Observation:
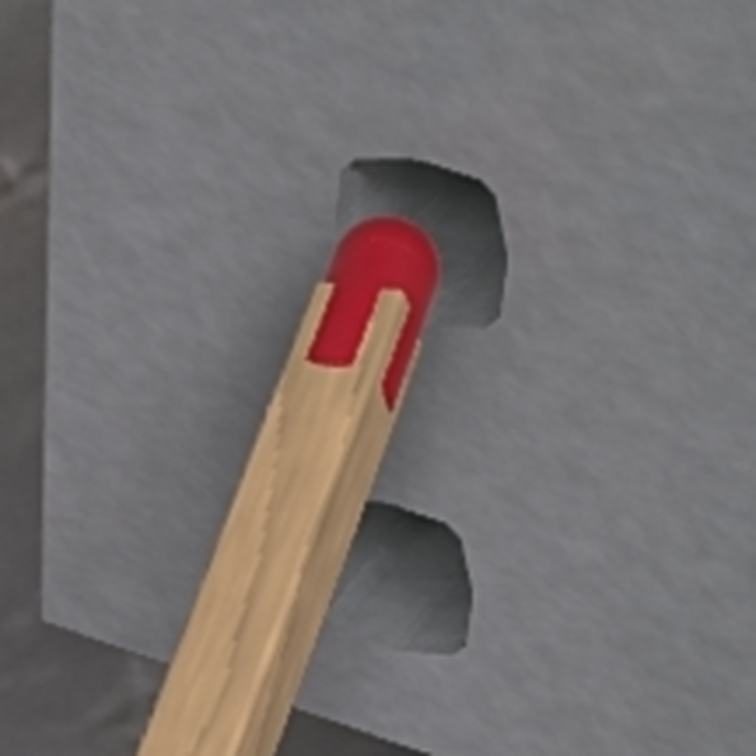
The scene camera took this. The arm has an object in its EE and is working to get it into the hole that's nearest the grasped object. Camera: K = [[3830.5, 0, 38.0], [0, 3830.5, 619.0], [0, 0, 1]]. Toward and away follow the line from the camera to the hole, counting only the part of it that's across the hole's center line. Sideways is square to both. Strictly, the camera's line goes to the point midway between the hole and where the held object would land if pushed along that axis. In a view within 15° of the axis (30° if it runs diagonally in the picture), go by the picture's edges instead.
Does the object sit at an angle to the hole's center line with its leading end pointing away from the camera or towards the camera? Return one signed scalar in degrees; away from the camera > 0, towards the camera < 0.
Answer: -16
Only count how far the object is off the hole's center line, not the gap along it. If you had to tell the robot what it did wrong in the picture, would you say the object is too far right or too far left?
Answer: I'd say it's too far left.
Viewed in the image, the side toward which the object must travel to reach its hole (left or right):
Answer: Right
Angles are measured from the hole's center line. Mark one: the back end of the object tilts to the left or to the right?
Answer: right
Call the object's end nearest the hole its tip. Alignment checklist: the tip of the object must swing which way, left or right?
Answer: right
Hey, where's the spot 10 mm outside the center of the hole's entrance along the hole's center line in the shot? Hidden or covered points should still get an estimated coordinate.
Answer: (356, 314)
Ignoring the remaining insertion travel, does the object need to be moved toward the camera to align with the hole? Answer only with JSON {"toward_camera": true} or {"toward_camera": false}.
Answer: {"toward_camera": false}
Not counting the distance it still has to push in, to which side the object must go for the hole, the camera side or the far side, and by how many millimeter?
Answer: To the far side, 1.0 mm.
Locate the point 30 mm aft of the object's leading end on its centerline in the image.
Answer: (261, 603)
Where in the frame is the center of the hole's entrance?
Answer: (420, 243)
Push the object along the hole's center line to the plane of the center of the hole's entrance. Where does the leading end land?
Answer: (410, 217)
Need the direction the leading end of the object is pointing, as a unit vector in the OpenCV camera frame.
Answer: [0.33, -0.83, 0.45]
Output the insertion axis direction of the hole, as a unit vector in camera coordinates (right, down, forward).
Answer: [0.48, -0.52, 0.70]
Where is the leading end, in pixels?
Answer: (401, 227)
